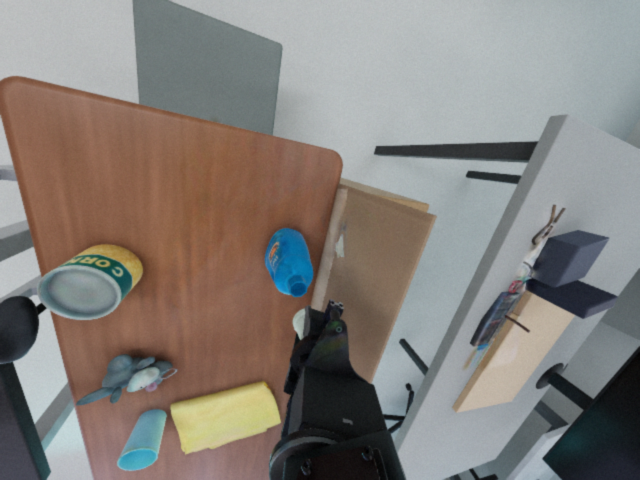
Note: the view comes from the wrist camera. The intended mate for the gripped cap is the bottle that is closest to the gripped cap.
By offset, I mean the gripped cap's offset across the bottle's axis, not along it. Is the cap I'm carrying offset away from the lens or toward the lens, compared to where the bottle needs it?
It's offset away from the lens.
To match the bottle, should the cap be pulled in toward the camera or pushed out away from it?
Pulled in
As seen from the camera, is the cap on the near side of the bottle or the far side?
far
